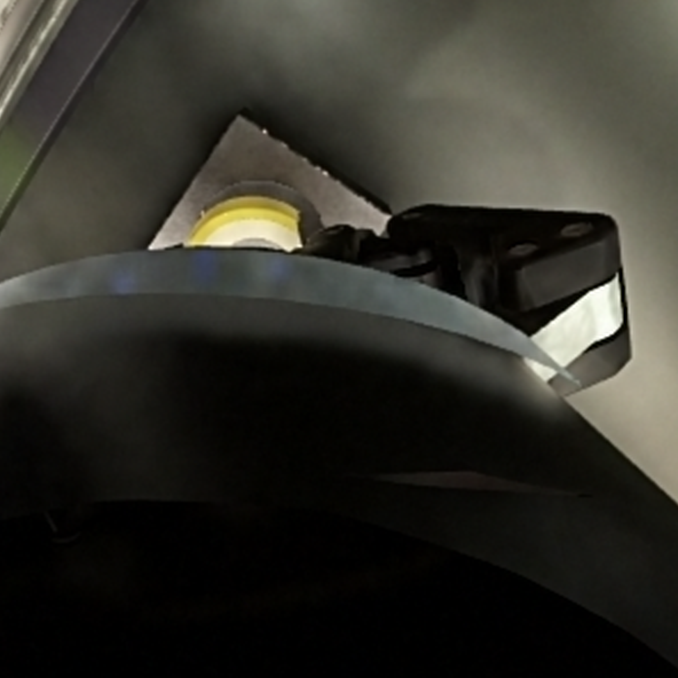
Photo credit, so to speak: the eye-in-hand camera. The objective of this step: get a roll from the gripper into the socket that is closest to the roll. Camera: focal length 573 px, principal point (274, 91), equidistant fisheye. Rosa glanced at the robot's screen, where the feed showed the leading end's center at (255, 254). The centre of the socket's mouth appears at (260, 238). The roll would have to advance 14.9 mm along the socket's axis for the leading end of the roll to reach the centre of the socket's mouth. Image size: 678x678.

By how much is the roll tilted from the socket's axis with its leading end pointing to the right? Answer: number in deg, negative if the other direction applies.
-4.3
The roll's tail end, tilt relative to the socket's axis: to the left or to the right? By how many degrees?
4.3 degrees right
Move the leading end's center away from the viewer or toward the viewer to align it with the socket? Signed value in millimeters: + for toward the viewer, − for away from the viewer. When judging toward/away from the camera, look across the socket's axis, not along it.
0.3
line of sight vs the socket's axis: 20.3 degrees
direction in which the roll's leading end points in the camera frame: [-0.01, -0.07, 1.00]
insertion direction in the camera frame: [0.07, -0.08, 0.99]
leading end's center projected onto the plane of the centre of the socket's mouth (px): (260, 239)
